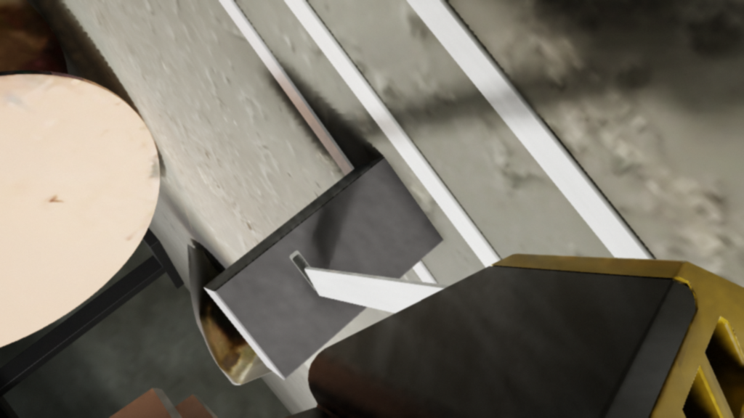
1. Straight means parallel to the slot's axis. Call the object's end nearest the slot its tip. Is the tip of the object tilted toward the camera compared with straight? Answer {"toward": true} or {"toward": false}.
{"toward": true}

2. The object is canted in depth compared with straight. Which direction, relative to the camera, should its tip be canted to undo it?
Away from the camera

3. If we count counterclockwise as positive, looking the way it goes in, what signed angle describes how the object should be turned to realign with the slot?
7°

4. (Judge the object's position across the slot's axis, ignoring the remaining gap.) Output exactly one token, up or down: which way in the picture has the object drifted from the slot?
down

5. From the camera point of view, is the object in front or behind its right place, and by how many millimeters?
Behind, 2.7 mm

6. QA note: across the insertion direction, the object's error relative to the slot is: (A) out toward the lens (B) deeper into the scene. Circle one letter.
B

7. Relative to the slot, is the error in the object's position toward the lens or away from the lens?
Away from the lens
